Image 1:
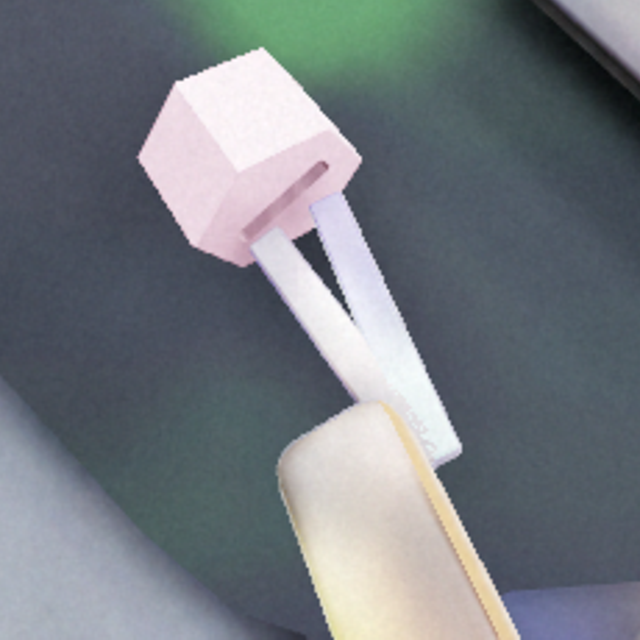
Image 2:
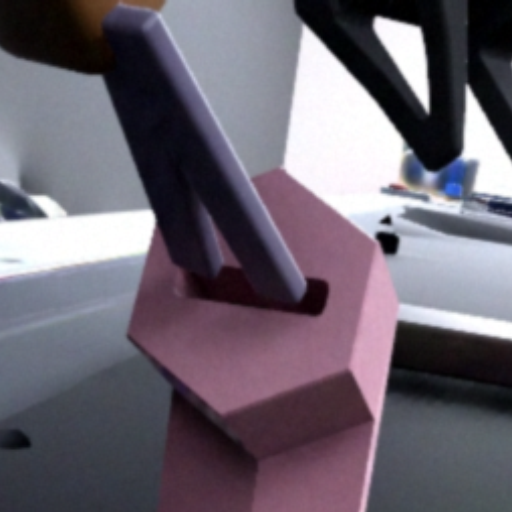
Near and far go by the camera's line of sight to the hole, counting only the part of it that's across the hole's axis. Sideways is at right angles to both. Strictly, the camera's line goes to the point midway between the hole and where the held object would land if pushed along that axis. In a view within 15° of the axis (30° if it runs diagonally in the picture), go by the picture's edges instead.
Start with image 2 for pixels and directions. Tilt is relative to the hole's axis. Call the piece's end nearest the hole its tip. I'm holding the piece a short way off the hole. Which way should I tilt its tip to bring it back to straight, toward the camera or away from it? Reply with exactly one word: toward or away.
away
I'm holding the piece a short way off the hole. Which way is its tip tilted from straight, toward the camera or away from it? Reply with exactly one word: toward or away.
toward
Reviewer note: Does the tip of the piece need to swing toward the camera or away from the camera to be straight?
The tip needs to swing 12° away from the camera.
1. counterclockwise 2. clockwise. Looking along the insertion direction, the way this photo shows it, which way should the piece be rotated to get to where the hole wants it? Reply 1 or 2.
1
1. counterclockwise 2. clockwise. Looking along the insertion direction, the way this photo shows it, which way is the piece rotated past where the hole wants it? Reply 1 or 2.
2
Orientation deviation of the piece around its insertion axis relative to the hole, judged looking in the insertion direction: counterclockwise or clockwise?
clockwise
